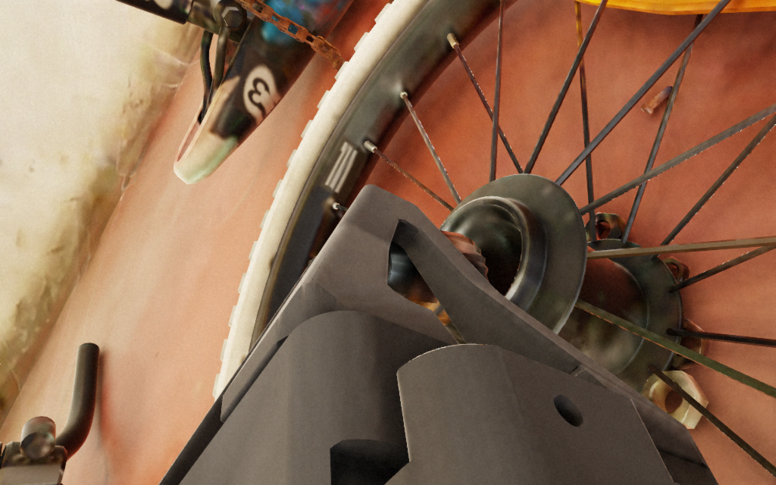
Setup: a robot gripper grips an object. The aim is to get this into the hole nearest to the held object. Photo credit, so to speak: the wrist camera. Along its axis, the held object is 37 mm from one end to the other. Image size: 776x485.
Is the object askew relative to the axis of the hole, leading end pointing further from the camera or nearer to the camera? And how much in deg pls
Further, 7°

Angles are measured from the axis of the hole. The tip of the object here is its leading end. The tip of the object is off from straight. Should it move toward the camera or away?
toward

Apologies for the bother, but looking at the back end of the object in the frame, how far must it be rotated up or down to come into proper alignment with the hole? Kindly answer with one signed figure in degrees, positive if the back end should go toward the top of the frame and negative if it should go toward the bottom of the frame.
+12°

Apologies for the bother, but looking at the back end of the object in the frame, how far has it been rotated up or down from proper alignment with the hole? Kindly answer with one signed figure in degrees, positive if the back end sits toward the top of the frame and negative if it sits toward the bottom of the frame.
-12°

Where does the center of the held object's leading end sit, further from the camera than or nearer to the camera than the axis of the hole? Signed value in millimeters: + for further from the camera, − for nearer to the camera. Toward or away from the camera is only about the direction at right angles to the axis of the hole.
-3.5
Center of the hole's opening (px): x=468, y=260
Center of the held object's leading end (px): x=456, y=279
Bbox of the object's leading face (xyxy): [426, 236, 491, 323]
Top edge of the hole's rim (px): x=496, y=203
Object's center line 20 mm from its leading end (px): x=400, y=272
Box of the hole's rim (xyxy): [424, 201, 520, 322]
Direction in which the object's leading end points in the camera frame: [0.75, 0.12, 0.65]
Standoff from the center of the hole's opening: 4.1 mm
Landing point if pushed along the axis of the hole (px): x=467, y=284
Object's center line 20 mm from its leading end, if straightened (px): x=400, y=253
